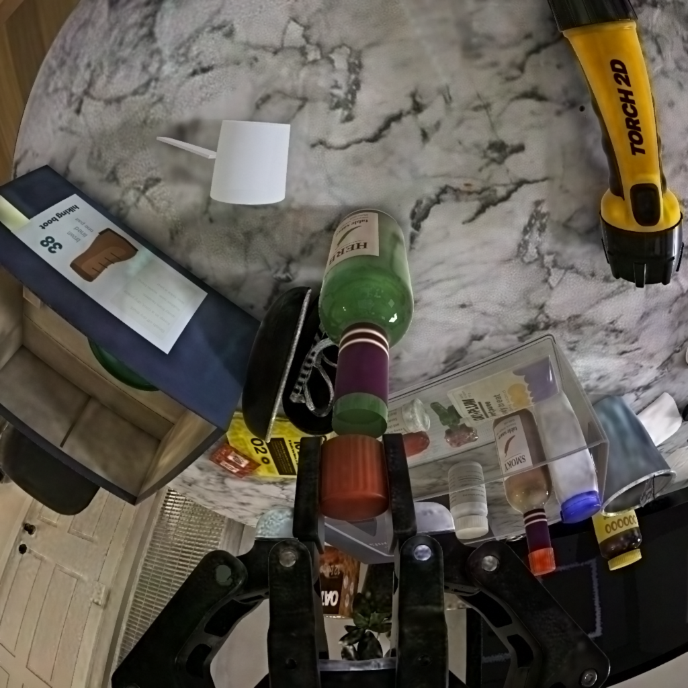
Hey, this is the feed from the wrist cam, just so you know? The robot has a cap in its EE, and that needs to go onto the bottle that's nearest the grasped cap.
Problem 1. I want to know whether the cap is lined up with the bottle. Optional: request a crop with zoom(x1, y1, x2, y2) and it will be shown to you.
zoom(240, 380, 420, 560)
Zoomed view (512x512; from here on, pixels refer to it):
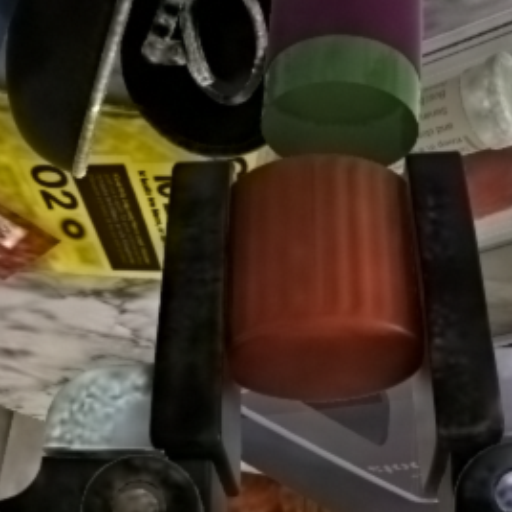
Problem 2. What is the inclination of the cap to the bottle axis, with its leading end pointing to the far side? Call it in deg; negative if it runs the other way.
1
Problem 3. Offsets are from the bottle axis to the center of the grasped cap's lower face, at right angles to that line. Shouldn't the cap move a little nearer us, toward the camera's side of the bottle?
Yes
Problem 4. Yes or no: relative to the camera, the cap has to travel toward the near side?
Yes
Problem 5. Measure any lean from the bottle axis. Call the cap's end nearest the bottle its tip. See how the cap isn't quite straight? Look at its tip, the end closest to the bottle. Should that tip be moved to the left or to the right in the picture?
Right
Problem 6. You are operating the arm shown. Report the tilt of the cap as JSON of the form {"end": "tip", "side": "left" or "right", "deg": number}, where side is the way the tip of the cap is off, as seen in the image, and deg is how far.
{"end": "tip", "side": "left", "deg": 5}
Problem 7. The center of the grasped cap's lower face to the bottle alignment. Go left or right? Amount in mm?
2.0 mm right
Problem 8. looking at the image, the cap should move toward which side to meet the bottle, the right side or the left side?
the right side
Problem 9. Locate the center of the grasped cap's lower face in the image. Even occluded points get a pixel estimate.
(318, 207)
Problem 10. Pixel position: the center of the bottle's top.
(339, 131)
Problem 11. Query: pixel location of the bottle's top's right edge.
(419, 136)
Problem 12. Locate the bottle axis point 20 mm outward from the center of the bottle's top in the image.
(330, 267)
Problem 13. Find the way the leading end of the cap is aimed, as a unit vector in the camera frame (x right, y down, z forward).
[-0.01, -0.65, 0.76]
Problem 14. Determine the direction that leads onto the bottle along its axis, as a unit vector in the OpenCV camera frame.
[0.08, -0.65, 0.76]
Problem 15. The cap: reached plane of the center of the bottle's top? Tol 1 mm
No
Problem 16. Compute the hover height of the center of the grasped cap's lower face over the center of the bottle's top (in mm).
10.8
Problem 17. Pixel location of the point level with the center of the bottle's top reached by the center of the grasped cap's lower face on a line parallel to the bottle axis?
(323, 137)
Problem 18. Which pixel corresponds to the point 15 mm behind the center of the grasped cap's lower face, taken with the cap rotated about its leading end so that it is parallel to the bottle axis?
(309, 315)
